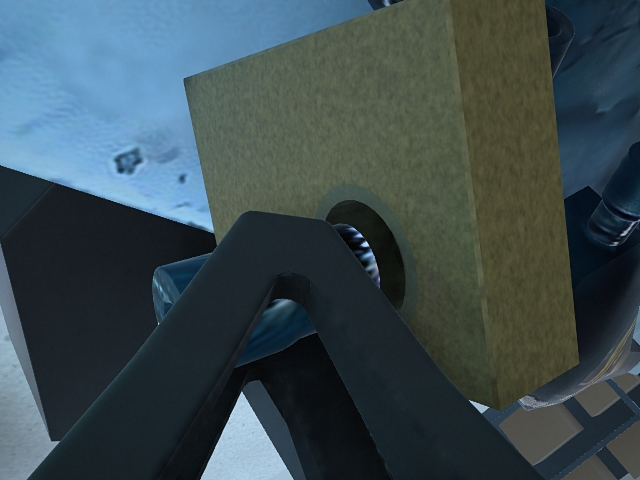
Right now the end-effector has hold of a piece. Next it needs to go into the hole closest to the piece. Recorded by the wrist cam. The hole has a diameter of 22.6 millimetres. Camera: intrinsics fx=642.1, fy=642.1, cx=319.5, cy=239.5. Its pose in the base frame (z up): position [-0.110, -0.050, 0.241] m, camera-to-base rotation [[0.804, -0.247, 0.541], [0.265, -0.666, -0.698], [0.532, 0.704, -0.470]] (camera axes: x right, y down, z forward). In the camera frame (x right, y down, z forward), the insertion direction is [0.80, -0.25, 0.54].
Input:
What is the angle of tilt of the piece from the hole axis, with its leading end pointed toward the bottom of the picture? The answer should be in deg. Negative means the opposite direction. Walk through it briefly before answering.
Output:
Leading end at (352, 268)
10 mm back along its center line: (303, 284)
If it were straight, that would be at (305, 285)
The difference has a component of 1.5 px toward the top of the picture
At about 6.06 px/mm, that's 1.5 / 6.06 = 0.2 mm
Its rear end leans asin(0.2 / 10) = 1° that way, so its leading end points toward the bottom of the picture
Answer: 1

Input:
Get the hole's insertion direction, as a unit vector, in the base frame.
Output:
[1.00, 0.00, 0.00]

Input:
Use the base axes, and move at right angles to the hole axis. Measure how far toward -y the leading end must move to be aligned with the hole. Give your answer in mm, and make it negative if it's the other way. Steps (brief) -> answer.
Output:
Move toward the bottom of the picture ≈ -0.4 mm, along [0.00, -0.50, 0.87]
Move further from the camera ≈ -0.2 mm, along [0.00, -0.87, -0.50]
y: -0.4 × -0.5 + -0.2 × -0.87 = 0.4 mm
Answer: -0.4

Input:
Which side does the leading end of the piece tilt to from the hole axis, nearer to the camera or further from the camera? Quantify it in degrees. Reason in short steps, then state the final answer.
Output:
If it were straight, the piece would be seen about 55° from end-on
It's seen about 58° from end-on
Its rear end leans 58 - 55 = 3° further from the camera, so its leading end points nearer to the camera
Answer: Nearer, 3°

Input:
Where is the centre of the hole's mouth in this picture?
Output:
(360, 263)

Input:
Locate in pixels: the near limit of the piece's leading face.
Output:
(377, 260)

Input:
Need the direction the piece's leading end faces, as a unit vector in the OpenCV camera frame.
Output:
[0.84, -0.23, 0.49]

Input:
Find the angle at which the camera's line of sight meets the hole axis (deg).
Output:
54°

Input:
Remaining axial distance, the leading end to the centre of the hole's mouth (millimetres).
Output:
2.0 mm

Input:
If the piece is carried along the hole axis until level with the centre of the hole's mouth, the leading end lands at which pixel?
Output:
(360, 265)
